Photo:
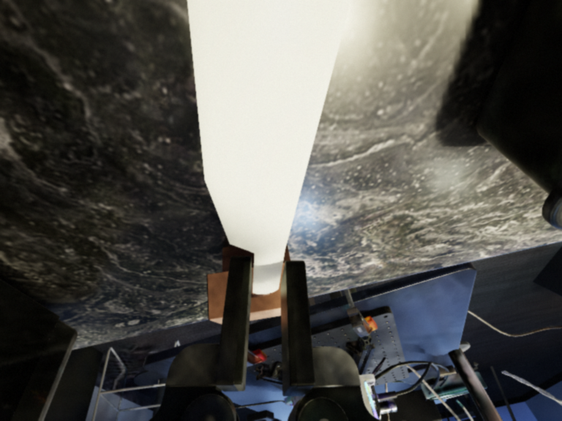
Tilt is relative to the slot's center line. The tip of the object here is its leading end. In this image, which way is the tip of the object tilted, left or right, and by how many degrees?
Left, 3 degrees
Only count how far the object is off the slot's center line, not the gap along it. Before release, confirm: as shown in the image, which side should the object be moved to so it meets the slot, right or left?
Left
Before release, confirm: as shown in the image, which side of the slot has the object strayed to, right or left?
Right
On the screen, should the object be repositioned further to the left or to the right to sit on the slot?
It should be repositioned further to the left.
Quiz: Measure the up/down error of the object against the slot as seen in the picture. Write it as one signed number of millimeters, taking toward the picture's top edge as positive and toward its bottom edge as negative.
-1 mm
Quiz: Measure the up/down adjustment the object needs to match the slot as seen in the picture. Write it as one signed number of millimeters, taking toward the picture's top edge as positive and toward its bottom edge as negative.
+1 mm
